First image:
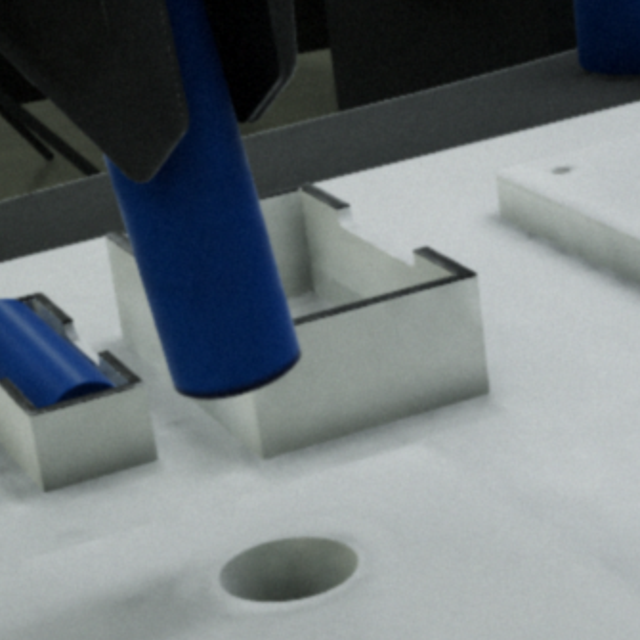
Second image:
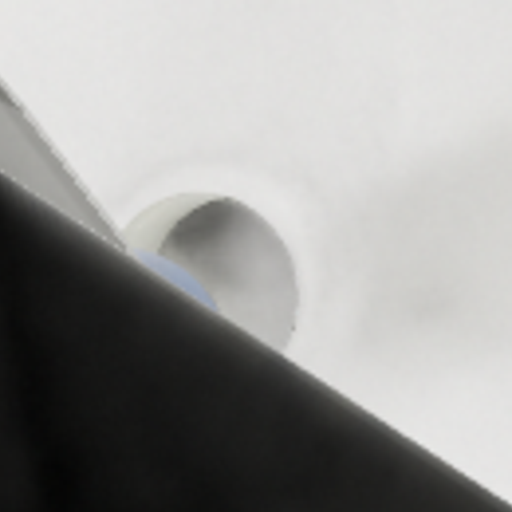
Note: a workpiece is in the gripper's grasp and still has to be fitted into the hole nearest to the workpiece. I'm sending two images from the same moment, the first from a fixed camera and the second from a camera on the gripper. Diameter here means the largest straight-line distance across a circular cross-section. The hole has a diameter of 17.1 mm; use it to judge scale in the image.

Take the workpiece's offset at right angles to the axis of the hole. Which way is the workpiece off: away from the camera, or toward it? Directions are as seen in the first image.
away

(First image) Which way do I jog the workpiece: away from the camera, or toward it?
toward

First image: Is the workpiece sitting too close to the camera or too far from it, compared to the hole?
Too far

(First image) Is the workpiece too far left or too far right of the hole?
left

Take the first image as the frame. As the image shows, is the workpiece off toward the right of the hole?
No

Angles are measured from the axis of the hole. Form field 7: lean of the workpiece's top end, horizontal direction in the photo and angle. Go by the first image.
Left, 7°

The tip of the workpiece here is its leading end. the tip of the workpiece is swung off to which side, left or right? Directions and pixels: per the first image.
right
